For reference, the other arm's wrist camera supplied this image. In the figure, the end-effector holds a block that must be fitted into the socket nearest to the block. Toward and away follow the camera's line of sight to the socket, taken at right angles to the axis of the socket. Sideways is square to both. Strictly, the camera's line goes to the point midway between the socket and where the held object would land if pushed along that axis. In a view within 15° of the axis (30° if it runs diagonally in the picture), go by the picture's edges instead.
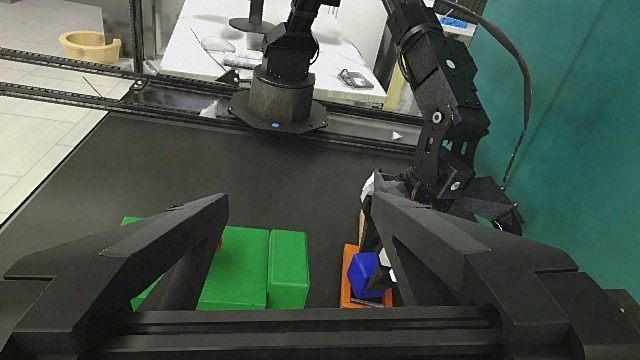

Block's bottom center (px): (364, 285)

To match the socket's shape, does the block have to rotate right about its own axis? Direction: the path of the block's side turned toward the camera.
No

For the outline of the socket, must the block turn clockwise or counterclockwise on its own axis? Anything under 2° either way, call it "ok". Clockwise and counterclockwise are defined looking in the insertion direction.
Clockwise
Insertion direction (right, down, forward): [-0.19, 0.81, 0.55]
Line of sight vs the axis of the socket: 44°
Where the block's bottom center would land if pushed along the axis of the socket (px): (363, 288)

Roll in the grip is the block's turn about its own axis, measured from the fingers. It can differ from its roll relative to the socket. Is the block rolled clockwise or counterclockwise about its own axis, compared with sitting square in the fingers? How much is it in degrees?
11° counterclockwise
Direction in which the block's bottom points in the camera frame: [-0.21, 0.81, 0.55]

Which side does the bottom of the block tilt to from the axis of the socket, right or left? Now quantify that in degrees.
1° left
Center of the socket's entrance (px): (367, 288)

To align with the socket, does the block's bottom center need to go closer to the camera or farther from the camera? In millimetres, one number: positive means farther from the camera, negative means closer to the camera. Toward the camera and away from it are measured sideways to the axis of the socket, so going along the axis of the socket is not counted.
+2
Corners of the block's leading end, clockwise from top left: (345, 275), (371, 272), (383, 296), (356, 299)

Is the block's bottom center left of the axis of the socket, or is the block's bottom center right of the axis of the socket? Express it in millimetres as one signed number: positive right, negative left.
-5

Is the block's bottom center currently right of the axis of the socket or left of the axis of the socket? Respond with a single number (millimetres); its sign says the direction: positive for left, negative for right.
+5
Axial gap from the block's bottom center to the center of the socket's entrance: 5 mm
